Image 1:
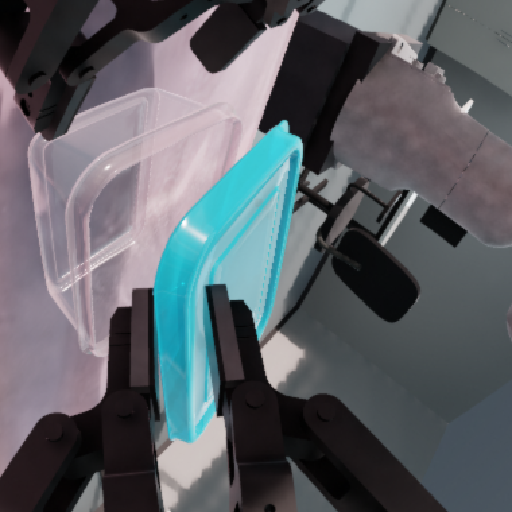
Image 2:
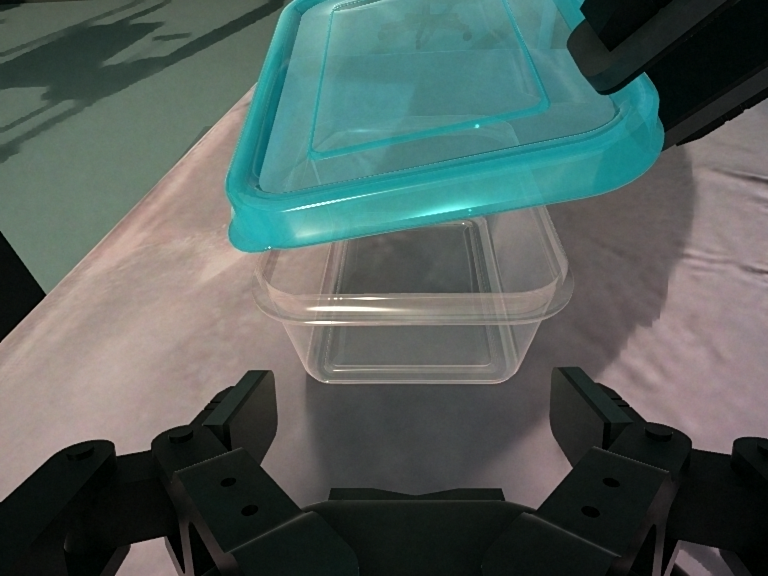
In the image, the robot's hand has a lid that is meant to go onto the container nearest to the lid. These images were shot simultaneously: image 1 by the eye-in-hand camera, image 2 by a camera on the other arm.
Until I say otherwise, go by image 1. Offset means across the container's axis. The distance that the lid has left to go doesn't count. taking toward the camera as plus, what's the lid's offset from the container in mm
+5.8 mm
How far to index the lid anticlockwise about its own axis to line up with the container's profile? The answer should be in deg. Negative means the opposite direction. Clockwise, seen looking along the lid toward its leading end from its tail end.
-1
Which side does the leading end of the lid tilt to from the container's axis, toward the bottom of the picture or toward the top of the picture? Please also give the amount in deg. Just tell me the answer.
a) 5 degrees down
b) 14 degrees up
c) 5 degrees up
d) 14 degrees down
d
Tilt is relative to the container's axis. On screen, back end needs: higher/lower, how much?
Lower, 14°
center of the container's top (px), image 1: [163, 247]
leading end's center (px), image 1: [225, 297]
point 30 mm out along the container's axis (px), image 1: [207, 281]
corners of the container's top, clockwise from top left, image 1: [83, 187], [251, 105], [203, 277], [94, 368]
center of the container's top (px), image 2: [408, 182]
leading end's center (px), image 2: [418, 70]
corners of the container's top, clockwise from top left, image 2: [310, 119], [508, 112], [585, 296], [239, 299]
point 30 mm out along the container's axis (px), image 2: [407, 106]
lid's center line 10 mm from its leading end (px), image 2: [413, 39]
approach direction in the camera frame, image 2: [0.05, 0.75, 0.67]
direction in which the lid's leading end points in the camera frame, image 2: [0.23, 0.61, 0.76]
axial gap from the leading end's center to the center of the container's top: 43.1 mm
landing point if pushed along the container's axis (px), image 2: [418, 187]
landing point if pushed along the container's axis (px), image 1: [158, 245]
